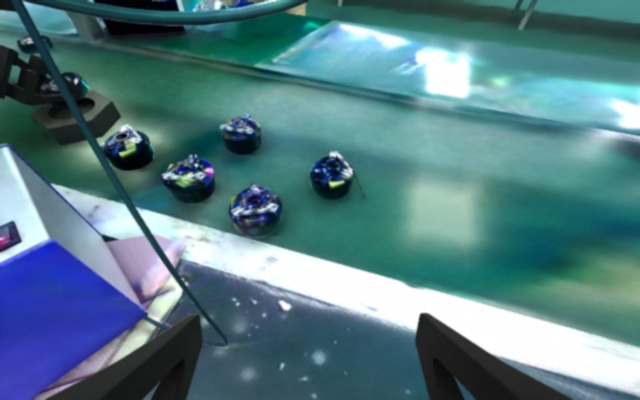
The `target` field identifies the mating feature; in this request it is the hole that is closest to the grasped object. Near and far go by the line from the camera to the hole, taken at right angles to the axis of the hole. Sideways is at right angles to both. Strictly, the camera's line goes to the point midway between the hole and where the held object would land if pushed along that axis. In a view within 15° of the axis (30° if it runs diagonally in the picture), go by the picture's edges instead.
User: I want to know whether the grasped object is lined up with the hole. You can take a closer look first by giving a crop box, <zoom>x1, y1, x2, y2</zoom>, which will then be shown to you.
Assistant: <zoom>30, 60, 130, 160</zoom>
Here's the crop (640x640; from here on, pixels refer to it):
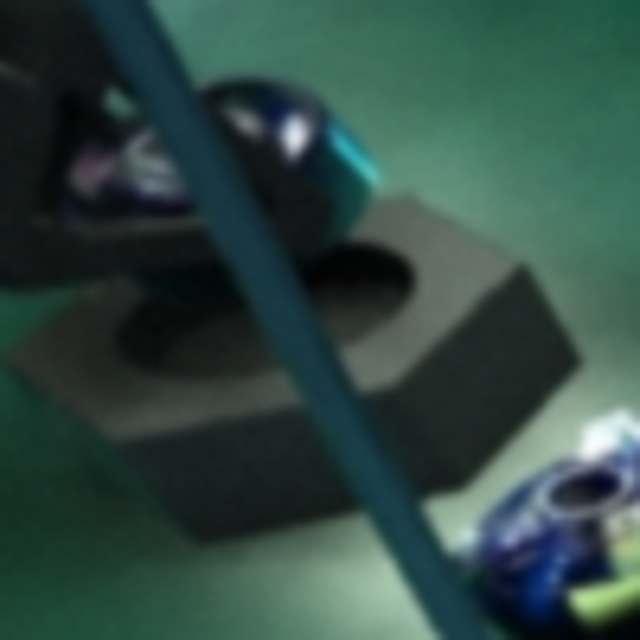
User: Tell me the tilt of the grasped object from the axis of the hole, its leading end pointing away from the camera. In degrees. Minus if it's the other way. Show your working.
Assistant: If it were straight, the grasped object would be seen about 67° from end-on
It's seen about 63° from end-on
Its top leans 67 - 63 = 4° towards the camera, so its leading end points away from the camera
Answer: 4
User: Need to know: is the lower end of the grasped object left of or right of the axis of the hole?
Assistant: right
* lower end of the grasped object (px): x=250, y=217
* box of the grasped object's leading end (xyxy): [120, 137, 379, 303]
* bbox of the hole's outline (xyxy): [116, 239, 414, 380]
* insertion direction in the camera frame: [-0.04, 0.64, 0.76]
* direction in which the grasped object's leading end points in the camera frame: [0.05, 0.50, 0.87]
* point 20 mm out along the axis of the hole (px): x=219, y=237
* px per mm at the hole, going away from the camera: 1.9
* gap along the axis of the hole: 16.2 mm
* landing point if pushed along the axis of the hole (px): x=289, y=273
